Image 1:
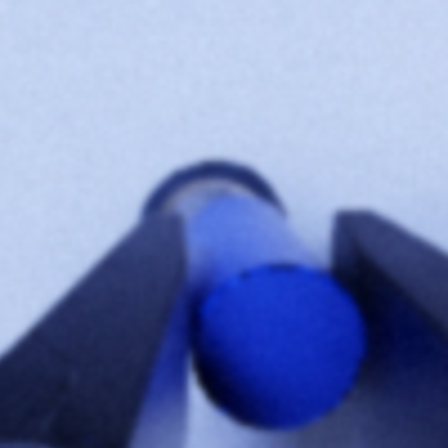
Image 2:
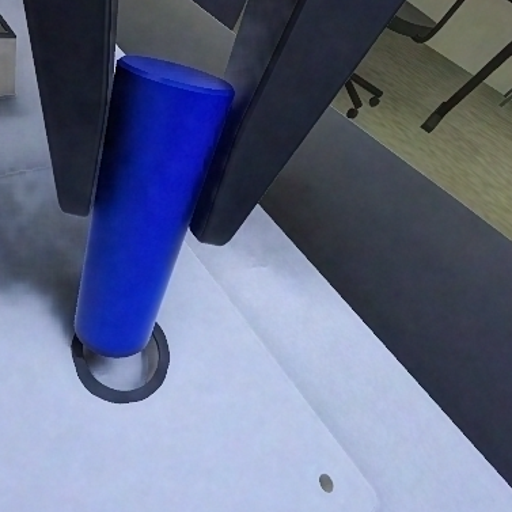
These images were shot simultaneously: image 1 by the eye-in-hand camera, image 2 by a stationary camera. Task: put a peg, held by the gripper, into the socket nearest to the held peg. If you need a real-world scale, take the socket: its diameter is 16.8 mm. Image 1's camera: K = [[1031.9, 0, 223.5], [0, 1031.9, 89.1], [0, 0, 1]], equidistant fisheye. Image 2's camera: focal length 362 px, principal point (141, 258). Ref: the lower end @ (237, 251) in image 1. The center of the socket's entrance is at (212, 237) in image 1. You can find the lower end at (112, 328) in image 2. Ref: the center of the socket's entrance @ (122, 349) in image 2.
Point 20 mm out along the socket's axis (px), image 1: (204, 214)
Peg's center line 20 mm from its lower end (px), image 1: (250, 281)
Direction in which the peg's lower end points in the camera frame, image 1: [-0.06, -0.02, 1.00]
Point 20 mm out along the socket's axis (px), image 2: (152, 309)
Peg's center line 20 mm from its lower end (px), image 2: (132, 252)
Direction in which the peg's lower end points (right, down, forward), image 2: [-0.22, 0.79, 0.58]
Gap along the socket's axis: 3.8 mm
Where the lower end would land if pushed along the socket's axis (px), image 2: (108, 335)
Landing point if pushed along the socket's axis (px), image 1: (238, 254)

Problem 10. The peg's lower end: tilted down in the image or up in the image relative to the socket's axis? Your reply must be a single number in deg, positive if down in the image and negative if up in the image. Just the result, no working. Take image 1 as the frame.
-18

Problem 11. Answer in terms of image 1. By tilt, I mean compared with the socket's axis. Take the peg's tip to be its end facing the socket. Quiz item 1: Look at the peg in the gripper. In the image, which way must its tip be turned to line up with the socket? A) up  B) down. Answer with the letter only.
B

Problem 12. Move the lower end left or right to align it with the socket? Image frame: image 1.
Left

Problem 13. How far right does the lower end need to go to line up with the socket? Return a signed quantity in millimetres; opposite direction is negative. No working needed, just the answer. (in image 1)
-3.6

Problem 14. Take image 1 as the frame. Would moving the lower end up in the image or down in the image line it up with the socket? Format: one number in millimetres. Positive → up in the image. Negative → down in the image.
2.6

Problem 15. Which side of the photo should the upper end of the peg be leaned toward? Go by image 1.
The left.

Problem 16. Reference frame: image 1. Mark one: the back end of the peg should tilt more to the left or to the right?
left

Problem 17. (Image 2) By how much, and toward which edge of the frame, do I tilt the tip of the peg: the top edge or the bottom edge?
18° toward the top edge

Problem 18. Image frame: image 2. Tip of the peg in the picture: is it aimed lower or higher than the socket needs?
lower
